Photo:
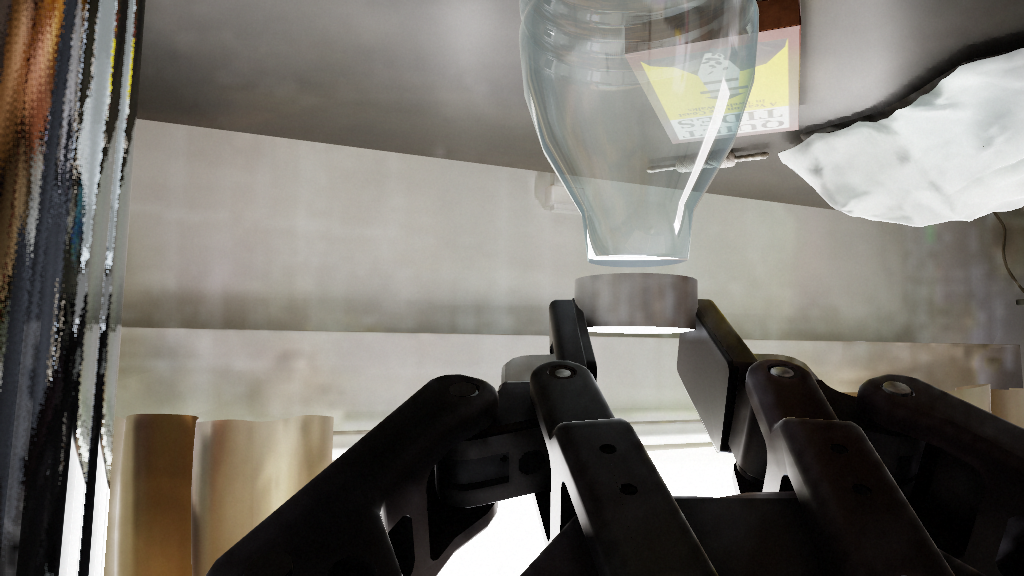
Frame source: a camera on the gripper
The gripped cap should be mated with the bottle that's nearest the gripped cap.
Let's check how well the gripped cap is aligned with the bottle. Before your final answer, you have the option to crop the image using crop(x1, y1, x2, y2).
crop(510, 150, 740, 380)
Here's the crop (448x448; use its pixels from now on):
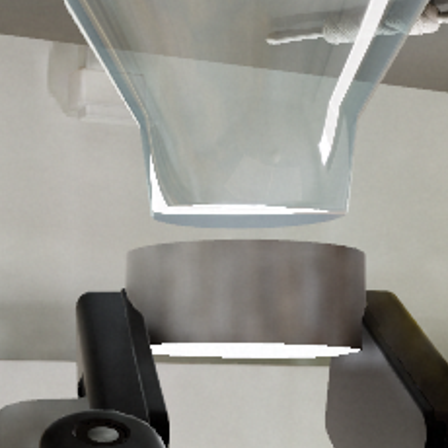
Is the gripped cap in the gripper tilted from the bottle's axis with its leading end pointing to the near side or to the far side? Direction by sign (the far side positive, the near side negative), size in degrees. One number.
0
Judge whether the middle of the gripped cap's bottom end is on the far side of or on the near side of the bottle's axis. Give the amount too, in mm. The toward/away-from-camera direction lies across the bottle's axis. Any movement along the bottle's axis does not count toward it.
near side, 3.9 mm
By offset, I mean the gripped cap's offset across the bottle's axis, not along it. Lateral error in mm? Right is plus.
-0.7 mm
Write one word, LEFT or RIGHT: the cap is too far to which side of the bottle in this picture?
LEFT
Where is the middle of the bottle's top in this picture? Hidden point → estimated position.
(248, 215)
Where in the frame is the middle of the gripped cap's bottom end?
(243, 255)
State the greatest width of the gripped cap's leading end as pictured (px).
239 px
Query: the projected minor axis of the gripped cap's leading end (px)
31 px
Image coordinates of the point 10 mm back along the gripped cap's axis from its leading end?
(243, 334)
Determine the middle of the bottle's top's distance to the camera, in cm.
17.1 cm
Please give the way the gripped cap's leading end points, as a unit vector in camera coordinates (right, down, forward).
[0.02, -0.99, 0.12]
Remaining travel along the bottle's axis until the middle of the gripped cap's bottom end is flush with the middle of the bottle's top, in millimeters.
5.8 mm
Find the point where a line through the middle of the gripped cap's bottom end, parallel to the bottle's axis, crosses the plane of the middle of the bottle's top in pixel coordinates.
(242, 210)
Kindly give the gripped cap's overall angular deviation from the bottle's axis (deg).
1°
